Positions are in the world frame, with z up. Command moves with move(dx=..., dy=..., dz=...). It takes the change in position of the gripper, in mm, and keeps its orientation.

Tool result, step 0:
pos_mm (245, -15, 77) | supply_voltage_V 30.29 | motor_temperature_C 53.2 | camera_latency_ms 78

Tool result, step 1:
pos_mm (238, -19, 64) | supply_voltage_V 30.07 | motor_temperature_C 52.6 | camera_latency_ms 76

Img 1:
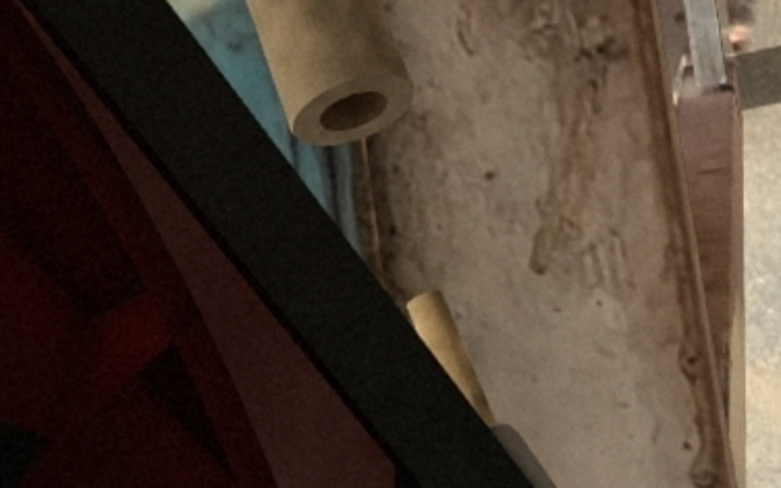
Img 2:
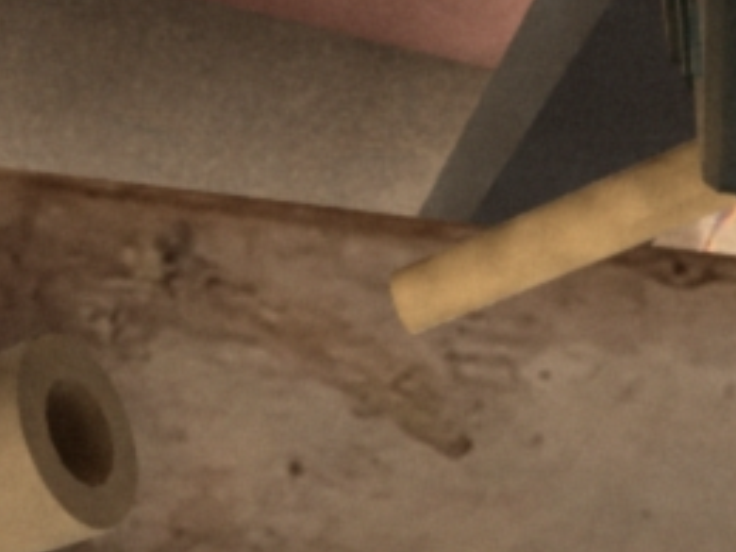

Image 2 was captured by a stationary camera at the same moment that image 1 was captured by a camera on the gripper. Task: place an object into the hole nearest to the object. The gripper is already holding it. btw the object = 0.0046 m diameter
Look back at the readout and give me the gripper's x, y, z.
(238, -19, 64)
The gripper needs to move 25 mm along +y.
move(dx=0, dy=25, dz=0)
